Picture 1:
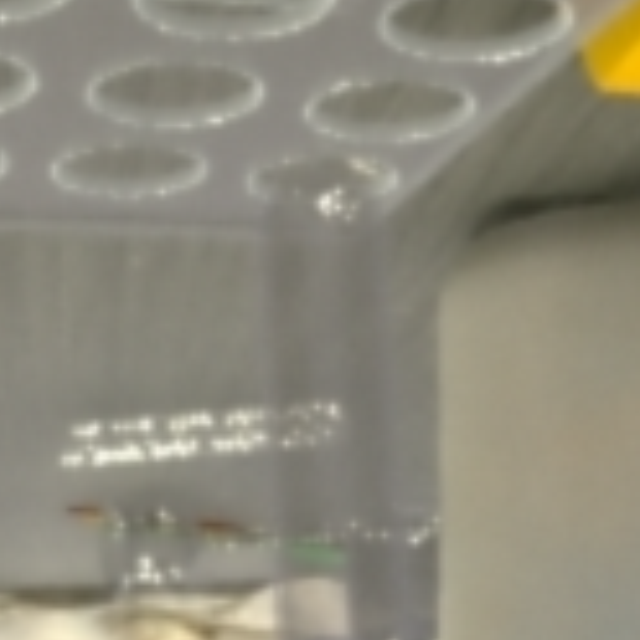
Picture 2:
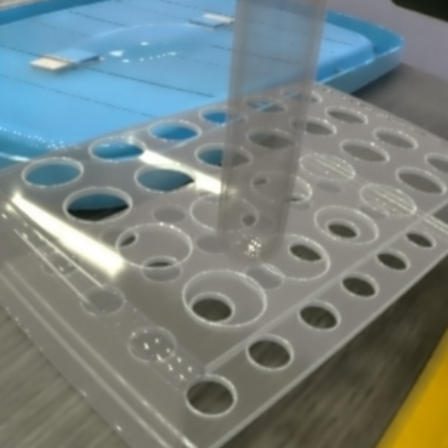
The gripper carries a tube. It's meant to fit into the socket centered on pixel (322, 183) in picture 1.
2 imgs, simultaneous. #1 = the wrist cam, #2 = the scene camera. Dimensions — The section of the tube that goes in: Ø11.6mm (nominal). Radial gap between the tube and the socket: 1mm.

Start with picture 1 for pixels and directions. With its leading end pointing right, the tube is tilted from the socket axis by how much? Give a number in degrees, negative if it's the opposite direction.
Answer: -1

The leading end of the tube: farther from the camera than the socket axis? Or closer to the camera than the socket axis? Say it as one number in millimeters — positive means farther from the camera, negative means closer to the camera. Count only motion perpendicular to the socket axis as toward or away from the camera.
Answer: -9.3

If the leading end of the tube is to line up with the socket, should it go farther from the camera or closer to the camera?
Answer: Farther

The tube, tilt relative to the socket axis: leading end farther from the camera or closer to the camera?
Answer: Closer
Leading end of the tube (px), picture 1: [317, 173]
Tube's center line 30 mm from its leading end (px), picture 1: [335, 503]
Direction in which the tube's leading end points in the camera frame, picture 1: [-0.05, -1.00, -0.05]
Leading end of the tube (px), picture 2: [246, 257]
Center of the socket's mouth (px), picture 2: [225, 295]
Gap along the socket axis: 2.2 mm
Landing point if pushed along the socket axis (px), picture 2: [245, 266]
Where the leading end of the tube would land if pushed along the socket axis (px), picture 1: [317, 150]

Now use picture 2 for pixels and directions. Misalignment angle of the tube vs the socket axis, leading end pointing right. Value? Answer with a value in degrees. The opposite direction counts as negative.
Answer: 1

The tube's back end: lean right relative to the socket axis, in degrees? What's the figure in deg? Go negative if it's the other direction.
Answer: -1
